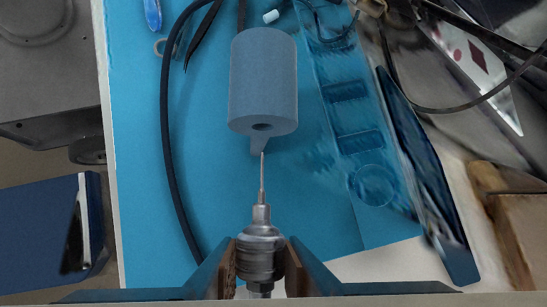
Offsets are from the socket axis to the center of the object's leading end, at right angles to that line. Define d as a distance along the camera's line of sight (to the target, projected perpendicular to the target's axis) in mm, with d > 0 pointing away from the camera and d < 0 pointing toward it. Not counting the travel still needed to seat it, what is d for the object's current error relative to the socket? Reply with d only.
-3.2
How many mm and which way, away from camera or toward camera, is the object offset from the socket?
3.2 mm toward the camera.
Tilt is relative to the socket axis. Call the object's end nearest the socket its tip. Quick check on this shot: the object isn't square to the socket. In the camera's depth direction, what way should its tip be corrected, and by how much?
Away from the camera, 8°
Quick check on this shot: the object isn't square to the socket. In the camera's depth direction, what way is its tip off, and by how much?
Toward the camera, 8°
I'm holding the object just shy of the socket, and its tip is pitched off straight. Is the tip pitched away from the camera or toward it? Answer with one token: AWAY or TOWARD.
TOWARD
